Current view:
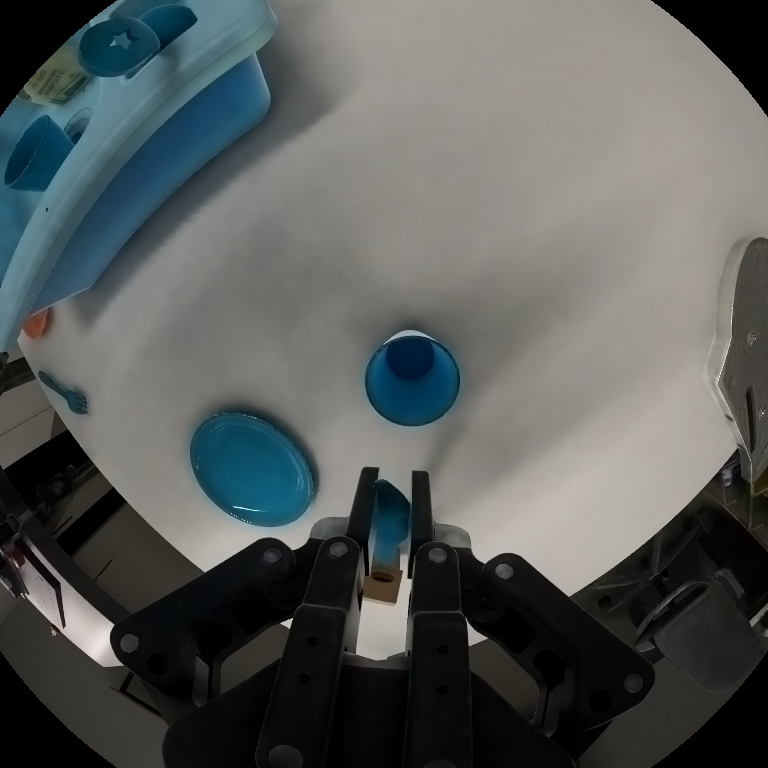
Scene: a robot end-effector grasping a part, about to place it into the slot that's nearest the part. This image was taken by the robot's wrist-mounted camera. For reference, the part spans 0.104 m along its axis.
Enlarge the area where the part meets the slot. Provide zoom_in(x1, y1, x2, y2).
zoom_in(320, 510, 420, 610)
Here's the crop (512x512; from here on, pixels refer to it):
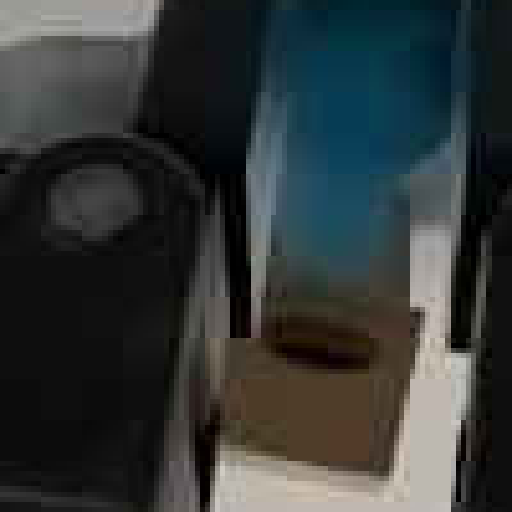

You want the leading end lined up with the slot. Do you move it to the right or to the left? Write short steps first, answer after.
Leading end at [327, 272], slot at [317, 343]
Gap along the axis ≈ 1.8 mm
Pushed straight in, it lands at [327, 275]
Its miss has a component of 9.7 px to the right
Scale that way ≈ 8.41 px/mm
Offset = 9.7 / 8.41 = 1.2 mm
Final answer: left

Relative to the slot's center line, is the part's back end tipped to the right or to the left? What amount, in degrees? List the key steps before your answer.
Leading end at [327, 272]
50 mm back along its center line: [345, 138]
If it were straight, that would be at [332, 181]
The difference has a component of 13.8 px to the right
At about 10.87 px/mm, that's 13.8 / 10.87 = 1.3 mm
Its back end leans asin(1.3 / 50) = 1° that way, so its leading end points to the left
Final answer: 1 deg right

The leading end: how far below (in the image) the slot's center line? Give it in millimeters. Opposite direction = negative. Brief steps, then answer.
Leading end at [327, 272], slot at [317, 343]
Gap along the axis ≈ 1.8 mm
Pushed straight in, it lands at [327, 275]
Its miss has a component of 68.5 px toward the top of the picture
Scale that way ≈ 7.86 px/mm
Offset = 68.5 / 7.86 = 8.7 mm
Final answer: -8.7

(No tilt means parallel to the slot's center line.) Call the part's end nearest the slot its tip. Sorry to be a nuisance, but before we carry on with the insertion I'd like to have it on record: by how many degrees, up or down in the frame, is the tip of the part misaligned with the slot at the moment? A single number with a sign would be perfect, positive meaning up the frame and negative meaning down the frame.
-5°

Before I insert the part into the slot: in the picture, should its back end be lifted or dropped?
Dropped
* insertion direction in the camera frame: [-0.01, 0.67, 0.75]
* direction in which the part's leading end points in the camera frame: [-0.03, 0.73, 0.68]
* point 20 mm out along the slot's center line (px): [318, 320]
